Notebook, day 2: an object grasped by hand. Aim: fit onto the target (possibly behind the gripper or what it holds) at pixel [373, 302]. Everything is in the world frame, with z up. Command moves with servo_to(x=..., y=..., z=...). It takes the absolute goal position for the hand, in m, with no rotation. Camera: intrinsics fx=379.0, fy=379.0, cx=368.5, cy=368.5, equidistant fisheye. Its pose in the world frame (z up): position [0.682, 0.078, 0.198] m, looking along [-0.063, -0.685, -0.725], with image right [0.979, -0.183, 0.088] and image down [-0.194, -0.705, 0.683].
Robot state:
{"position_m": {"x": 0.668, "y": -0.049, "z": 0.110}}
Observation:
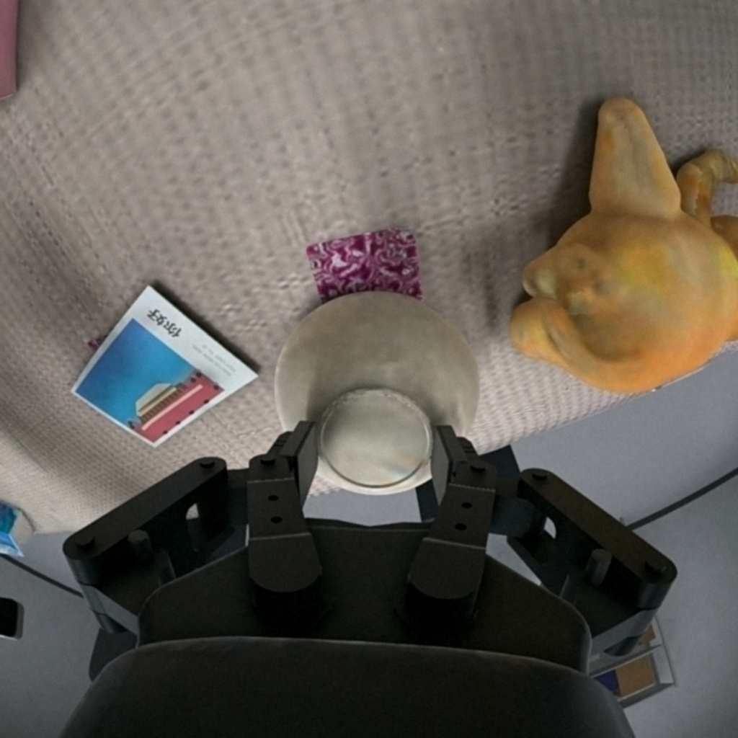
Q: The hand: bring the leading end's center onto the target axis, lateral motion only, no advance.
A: servo_to(x=0.676, y=-0.017, z=0.110)
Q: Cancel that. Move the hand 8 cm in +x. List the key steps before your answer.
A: Now at {"x": 0.668, "y": -0.049, "z": 0.110}
Move by {"x": 0.080, "y": 0.000, "z": 0.000}
x: 0.668 + 0.080 = 0.748
y: -0.049 + 0.000 = -0.049
z: 0.110 + 0.000 = 0.110
So: servo_to(x=0.748, y=-0.049, z=0.110)
